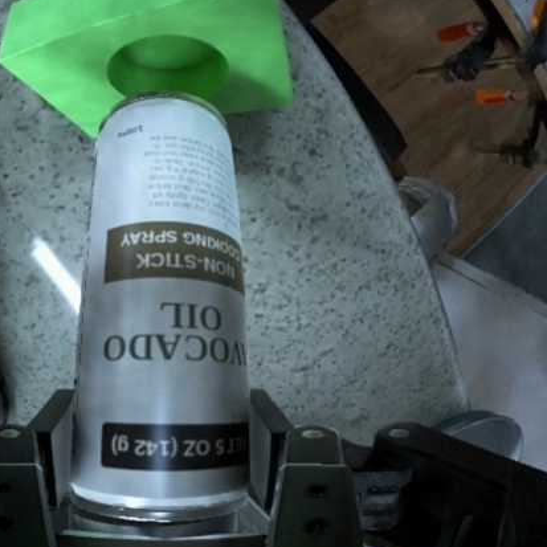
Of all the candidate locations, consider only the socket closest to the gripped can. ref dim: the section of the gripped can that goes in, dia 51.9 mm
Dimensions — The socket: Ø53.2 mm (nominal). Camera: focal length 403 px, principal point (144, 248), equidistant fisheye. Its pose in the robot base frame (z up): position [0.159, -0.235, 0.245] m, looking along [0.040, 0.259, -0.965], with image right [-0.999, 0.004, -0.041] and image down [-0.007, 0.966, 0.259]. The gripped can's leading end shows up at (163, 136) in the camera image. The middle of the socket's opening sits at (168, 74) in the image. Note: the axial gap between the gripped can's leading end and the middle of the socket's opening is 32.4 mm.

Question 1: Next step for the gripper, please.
Tilt the gripped can's back end 13° away from the camera, pivoting on its leading end. Shift the gripped can 2.2 mm right and 2.6 mm away from the camera. Then slide it straight in.
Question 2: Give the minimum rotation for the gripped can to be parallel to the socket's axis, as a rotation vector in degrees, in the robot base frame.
[-13, 0, 0]
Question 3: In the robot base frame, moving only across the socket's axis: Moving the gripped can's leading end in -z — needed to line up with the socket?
Yes
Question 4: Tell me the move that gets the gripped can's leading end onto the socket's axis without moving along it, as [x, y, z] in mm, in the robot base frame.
[-2.3, 1.1, -2.3]
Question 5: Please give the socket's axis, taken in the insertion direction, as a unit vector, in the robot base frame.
[0.00, -0.90, -0.44]
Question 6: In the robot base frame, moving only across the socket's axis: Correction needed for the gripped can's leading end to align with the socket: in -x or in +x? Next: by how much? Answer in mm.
2.3 mm -x
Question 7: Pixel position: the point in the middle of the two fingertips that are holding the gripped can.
(160, 418)
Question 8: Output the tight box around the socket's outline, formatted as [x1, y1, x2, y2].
[106, 34, 229, 105]
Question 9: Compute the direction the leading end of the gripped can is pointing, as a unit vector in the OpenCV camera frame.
[0.02, -0.91, 0.41]
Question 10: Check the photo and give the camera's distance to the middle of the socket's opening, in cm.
18.0 cm
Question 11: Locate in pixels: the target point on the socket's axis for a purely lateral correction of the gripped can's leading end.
(169, 139)
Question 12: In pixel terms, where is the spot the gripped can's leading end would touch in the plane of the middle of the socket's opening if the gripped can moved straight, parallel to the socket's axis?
(163, 71)
